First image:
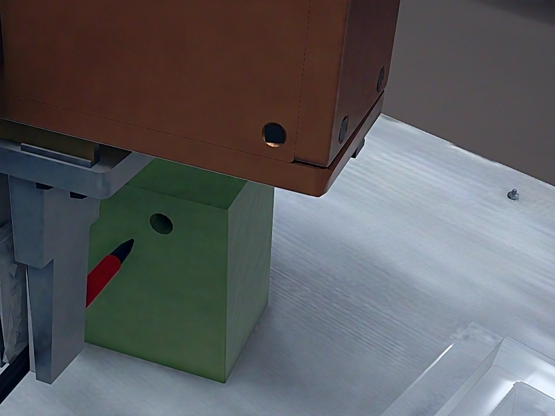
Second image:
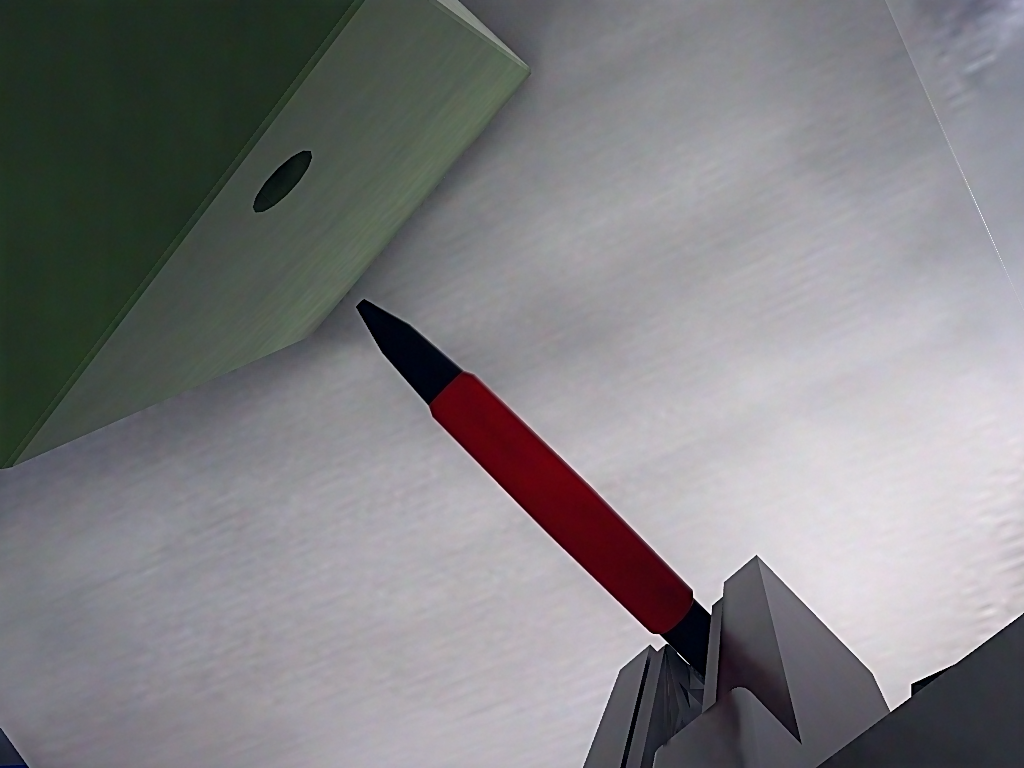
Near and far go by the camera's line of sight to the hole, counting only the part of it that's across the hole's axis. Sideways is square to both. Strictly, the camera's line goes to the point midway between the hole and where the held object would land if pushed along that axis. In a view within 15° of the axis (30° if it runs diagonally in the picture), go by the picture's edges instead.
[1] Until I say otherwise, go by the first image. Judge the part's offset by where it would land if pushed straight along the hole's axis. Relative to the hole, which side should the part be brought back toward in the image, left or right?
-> Right
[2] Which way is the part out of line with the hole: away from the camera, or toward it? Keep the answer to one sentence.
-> It is out of line toward the camera.
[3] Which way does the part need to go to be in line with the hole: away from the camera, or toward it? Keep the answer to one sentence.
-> It needs to go away from the camera.
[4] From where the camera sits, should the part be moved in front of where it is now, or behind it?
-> behind
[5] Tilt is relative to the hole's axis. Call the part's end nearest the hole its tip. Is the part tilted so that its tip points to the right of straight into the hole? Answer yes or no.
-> yes
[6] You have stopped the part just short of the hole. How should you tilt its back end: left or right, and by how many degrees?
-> Right, 2°
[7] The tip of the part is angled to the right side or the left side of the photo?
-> It is angled to the right side.
